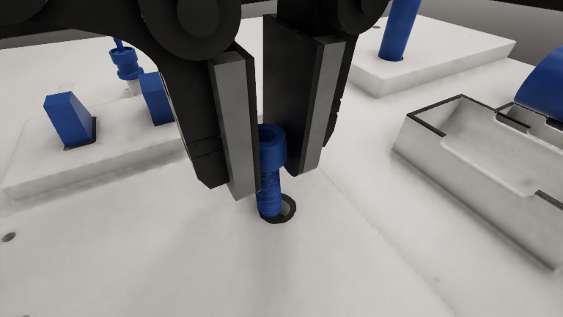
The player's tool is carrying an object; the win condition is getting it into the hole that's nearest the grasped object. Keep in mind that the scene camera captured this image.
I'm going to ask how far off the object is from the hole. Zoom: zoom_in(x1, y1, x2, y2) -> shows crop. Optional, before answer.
zoom_in(210, 130, 320, 240)
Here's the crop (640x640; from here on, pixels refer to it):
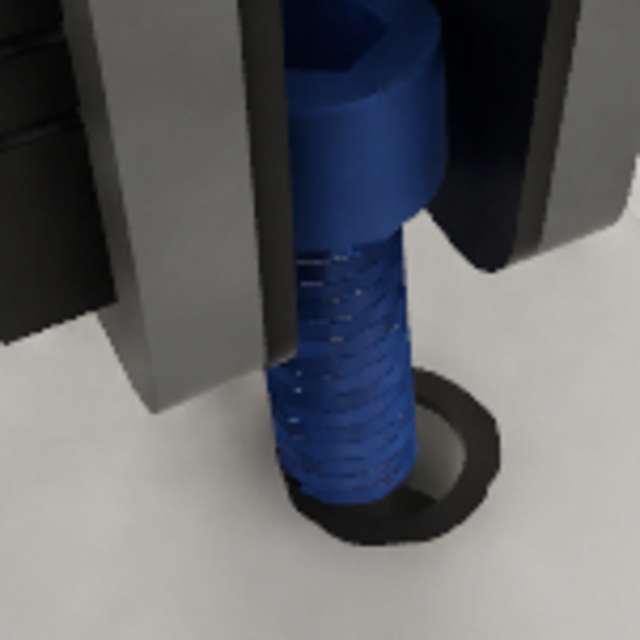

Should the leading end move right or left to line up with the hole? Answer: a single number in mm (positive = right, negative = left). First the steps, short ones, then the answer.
Leading end at (347, 449), hole at (389, 451)
Gap along the axis ≈ 0.6 mm
Pushed straight in, it lands at (347, 455)
Its miss has a component of 41.6 px left
Scale that way ≈ 17.16 px/mm
Offset = 41.6 / 17.16 = 2.4 mm
So: 2.4

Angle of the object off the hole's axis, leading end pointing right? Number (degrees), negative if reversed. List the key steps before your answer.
Leading end at (347, 449)
20 mm back along its center line: (323, 174)
If it were straight, that would be at (337, 201)
The difference has a component of 14.0 px left
At about 20.59 px/mm, that's 14.0 / 20.59 = 0.7 mm
Its top leans asin(0.7 / 20) = 2° that way, so its leading end points right
So: 2

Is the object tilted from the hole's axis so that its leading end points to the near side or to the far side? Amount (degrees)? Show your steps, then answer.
Leading end at (347, 449)
20 mm back along its center line: (323, 174)
If it were straight, that would be at (337, 201)
The difference has a component of 29.5 px to the far side
At about 14.39 px/mm, that's 29.5 / 14.39 = 2.1 mm
Its top leans asin(2.1 / 20) = 6° that way, so its leading end points to the near side
So: Near side, 6°

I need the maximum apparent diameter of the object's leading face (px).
140 px

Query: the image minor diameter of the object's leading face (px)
107 px

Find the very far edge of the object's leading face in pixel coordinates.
(347, 396)

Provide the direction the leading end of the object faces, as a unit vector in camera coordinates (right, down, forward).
[0.03, 0.79, 0.61]

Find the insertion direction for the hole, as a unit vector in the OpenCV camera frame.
[-0.01, 0.73, 0.68]
